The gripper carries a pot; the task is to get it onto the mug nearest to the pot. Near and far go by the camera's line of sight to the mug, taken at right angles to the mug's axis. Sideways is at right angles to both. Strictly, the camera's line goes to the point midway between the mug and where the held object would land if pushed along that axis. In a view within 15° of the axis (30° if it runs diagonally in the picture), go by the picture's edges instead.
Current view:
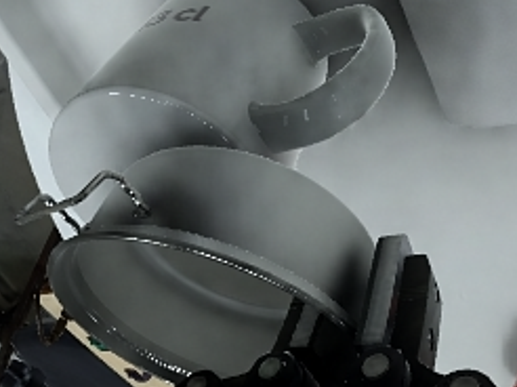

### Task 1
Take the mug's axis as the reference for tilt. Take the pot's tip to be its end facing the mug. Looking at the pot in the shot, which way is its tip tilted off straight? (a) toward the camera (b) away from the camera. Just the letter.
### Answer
a

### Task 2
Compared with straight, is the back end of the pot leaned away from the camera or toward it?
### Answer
Away from the camera

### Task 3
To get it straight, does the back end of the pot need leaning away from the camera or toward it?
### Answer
Toward the camera

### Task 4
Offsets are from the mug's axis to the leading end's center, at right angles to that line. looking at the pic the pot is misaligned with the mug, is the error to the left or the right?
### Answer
to the right

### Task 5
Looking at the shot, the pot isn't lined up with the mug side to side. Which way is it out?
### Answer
Right
